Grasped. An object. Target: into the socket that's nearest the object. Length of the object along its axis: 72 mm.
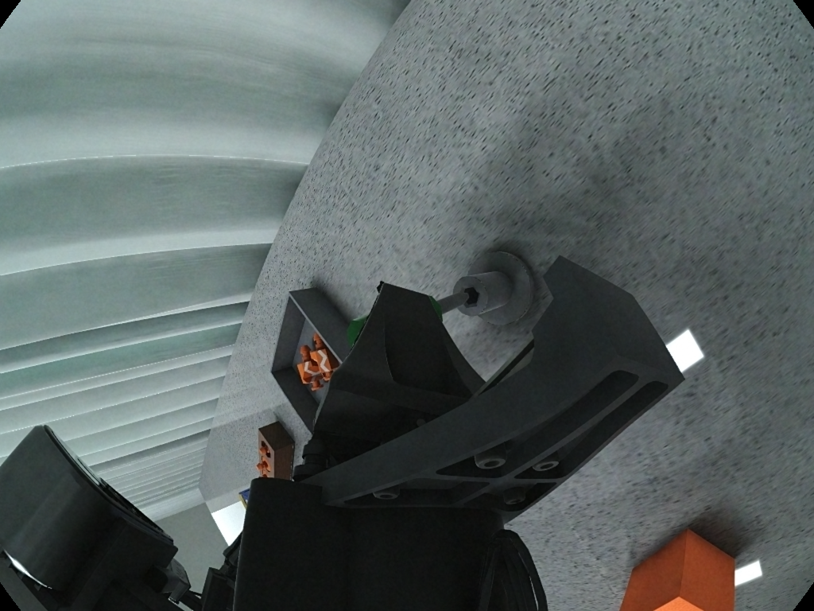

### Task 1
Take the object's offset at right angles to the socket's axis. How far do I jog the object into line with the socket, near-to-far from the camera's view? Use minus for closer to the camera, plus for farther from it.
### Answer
+1.9 mm

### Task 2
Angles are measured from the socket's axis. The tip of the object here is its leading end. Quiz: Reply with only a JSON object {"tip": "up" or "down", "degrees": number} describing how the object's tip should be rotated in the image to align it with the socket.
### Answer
{"tip": "down", "degrees": 5.2}

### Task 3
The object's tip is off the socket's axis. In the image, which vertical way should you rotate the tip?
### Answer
Down

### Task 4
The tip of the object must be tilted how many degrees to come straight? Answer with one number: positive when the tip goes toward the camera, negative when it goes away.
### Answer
-4.1°
